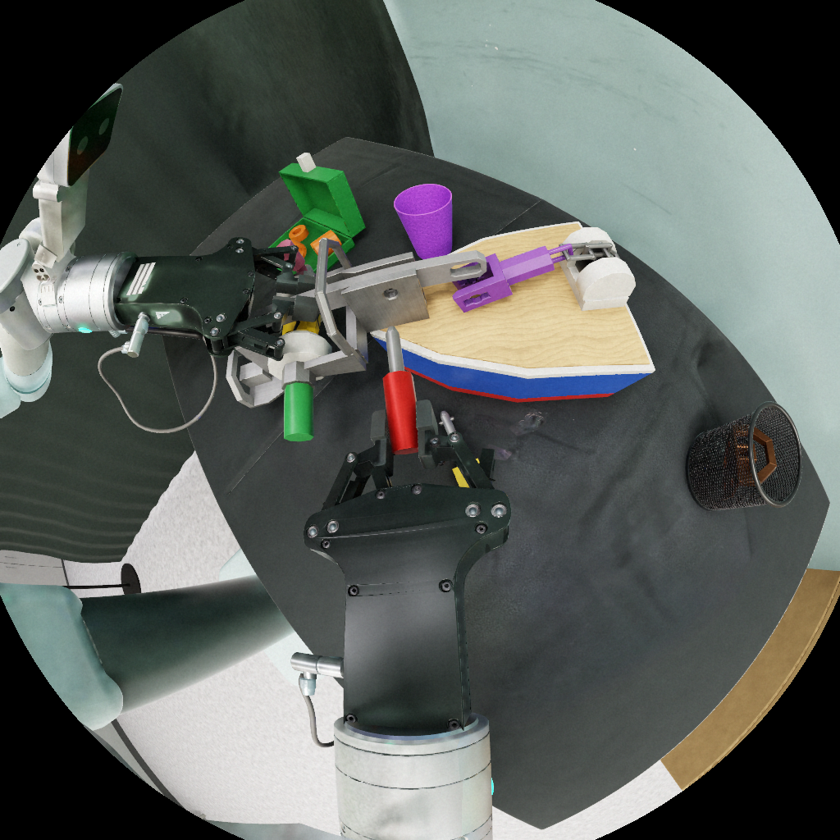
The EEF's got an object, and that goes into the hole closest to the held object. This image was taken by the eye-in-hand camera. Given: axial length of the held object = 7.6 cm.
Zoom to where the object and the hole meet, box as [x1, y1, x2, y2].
[320, 260, 450, 390]
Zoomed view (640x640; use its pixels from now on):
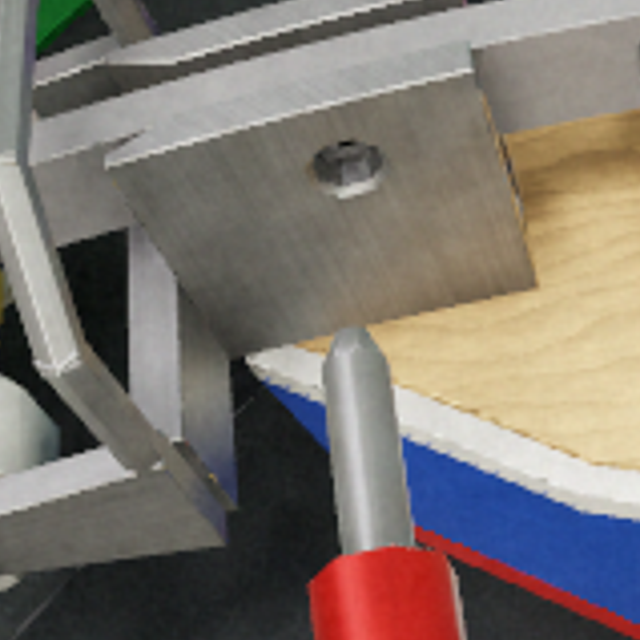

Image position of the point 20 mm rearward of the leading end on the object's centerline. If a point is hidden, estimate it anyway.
[369, 475]

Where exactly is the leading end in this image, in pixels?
[351, 334]

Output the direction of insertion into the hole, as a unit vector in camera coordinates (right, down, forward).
[-0.12, -0.95, 0.29]

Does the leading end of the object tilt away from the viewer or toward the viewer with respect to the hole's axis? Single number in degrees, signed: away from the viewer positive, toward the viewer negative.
-1.1

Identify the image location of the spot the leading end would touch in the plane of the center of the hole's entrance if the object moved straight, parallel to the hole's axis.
[335, 159]

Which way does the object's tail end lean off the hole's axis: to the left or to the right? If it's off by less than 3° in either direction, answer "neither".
neither

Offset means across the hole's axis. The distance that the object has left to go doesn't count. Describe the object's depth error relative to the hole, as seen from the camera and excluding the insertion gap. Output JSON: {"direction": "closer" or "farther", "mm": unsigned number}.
{"direction": "closer", "mm": 2}

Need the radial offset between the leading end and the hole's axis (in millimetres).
3
